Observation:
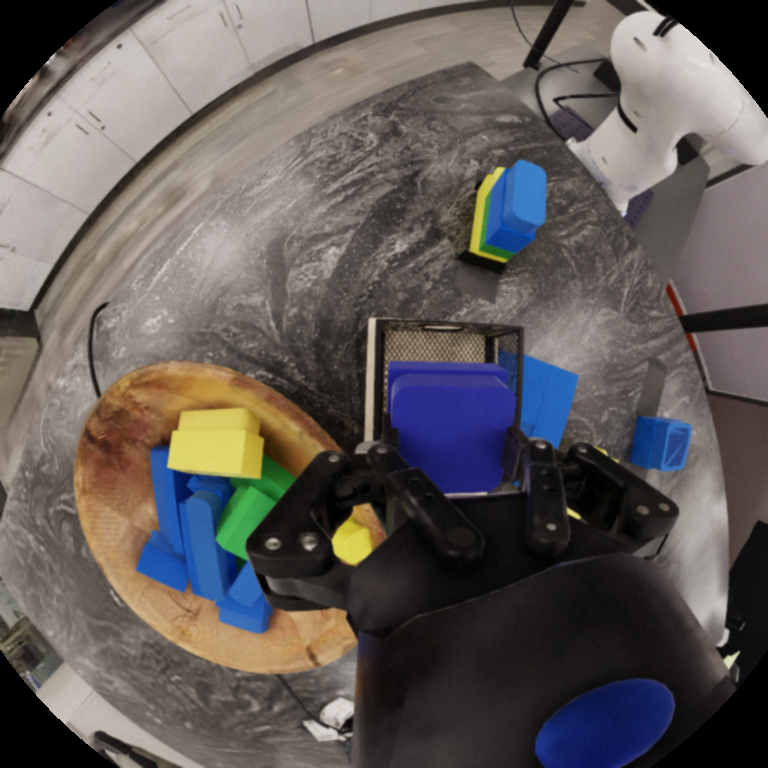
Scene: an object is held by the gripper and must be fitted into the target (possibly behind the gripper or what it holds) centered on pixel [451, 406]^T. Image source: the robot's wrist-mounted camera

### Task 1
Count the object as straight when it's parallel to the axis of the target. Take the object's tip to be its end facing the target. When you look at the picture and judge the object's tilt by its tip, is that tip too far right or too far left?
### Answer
The tip is too far right.

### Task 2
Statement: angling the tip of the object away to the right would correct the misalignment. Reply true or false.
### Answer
false

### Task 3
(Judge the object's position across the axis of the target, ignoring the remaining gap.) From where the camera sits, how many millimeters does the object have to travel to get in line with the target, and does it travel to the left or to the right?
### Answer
10.2 mm, to the right

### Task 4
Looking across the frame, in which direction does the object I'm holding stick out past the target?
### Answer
To the left.

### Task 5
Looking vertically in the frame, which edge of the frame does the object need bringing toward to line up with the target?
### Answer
The top edge

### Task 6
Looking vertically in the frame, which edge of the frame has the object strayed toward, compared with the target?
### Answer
The bottom edge

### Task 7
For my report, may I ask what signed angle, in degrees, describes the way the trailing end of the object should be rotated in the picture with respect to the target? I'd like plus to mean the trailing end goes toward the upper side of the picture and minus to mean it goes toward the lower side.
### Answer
+15°
